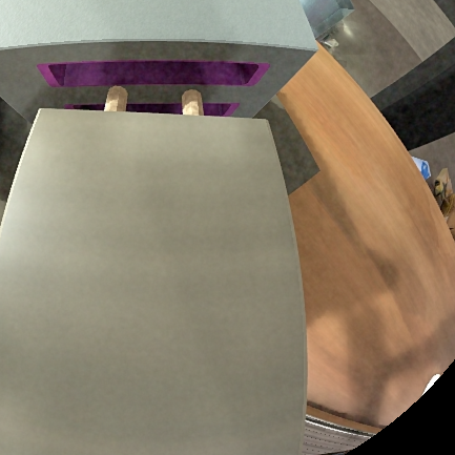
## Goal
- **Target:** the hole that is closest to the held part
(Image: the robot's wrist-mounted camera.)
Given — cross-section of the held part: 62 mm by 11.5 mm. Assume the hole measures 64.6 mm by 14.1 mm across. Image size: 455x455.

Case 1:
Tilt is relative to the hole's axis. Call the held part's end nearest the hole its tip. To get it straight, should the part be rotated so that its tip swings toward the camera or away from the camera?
Toward the camera
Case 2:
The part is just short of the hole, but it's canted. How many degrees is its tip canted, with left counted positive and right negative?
-3°
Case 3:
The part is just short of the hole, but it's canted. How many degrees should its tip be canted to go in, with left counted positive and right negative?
+3°
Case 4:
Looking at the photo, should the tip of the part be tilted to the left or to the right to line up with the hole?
To the left.
